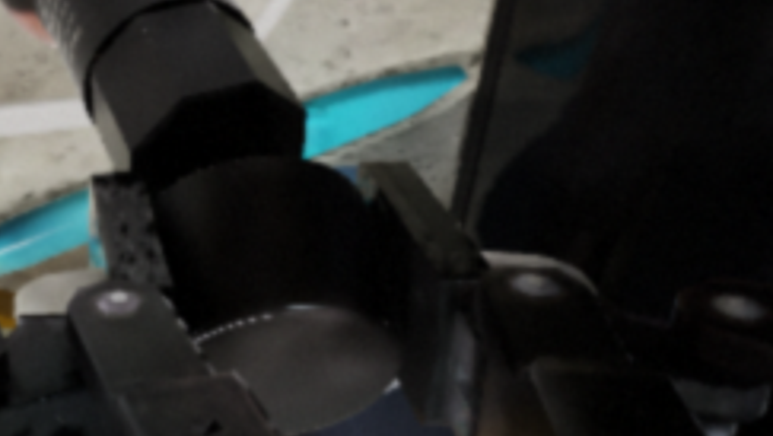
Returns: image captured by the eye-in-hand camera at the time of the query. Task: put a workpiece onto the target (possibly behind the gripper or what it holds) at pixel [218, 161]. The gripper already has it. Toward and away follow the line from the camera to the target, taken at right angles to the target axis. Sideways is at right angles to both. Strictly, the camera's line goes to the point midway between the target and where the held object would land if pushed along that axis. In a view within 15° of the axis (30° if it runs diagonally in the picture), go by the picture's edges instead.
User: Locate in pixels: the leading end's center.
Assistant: (246, 234)
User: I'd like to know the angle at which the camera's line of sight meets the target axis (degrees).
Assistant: 45
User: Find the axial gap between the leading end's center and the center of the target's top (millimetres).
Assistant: 9.5
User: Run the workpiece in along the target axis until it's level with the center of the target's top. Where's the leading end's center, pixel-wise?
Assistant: (223, 193)
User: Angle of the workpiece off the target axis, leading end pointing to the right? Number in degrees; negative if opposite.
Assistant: 13
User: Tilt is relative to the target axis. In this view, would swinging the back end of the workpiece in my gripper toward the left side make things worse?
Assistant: Yes
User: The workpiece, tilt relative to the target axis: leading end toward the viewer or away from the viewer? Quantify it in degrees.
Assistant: 1 degree toward
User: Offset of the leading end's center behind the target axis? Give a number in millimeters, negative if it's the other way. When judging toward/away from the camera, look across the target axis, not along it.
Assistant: 6.5
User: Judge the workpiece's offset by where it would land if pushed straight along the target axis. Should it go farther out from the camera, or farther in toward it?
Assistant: Farther in toward the camera, 6.5 mm.
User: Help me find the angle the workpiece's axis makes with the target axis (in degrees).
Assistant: 13
